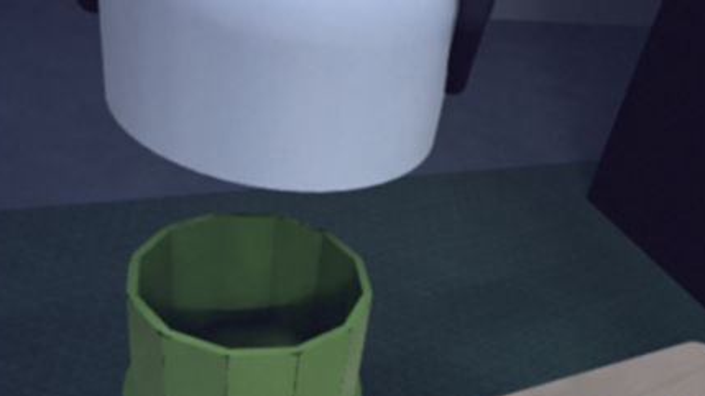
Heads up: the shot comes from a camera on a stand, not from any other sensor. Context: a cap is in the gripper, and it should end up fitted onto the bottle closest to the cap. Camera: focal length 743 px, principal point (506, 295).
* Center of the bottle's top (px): (255, 276)
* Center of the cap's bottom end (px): (281, 105)
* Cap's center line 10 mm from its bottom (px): (286, 36)
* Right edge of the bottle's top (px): (372, 283)
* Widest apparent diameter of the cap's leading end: 330 px
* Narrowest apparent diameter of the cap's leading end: 147 px
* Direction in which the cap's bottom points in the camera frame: [-0.25, 0.76, 0.61]
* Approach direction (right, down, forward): [-0.24, 0.77, 0.59]
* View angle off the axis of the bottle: 51.7°
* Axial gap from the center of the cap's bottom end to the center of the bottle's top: 29.6 mm
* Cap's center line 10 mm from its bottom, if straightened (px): (286, 35)
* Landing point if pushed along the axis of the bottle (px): (269, 272)
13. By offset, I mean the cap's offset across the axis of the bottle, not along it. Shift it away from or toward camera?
Toward
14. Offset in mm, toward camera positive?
-1.3 mm
